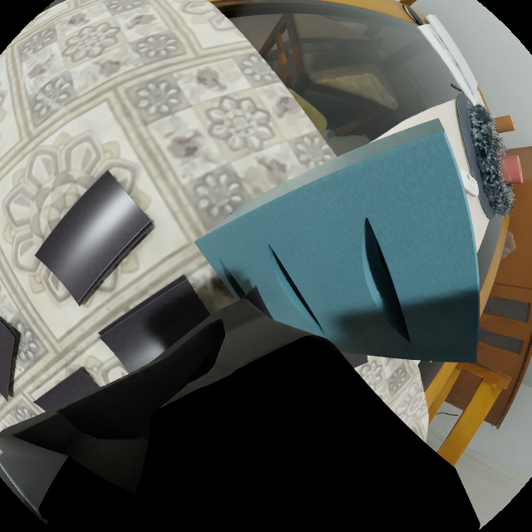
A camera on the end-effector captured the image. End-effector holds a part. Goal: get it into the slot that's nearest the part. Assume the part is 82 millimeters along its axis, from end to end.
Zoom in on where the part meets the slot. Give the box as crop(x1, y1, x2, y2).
crop(160, 150, 390, 380)
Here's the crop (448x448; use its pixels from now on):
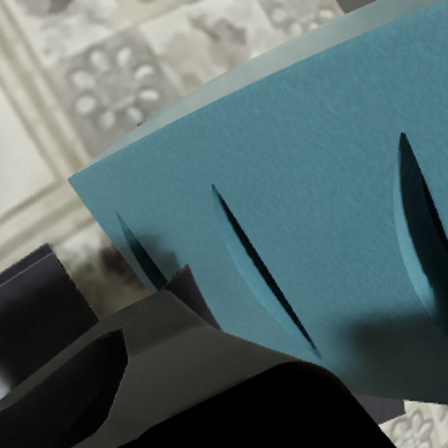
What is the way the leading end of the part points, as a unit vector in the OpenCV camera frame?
[0.66, -0.61, 0.44]
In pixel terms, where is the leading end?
(242, 348)
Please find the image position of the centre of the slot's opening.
(260, 283)
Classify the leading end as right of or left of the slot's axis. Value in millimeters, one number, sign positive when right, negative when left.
5.7
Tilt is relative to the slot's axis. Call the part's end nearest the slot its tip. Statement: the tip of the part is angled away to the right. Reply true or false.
true
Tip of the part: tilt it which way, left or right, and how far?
4° to the left
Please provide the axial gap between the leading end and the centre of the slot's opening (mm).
13.2 mm
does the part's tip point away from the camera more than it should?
no
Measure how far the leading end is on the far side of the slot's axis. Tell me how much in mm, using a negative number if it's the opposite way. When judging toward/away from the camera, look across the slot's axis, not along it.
5.8
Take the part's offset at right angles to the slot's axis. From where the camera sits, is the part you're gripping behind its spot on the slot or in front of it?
Behind
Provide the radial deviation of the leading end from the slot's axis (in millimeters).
8.1 mm
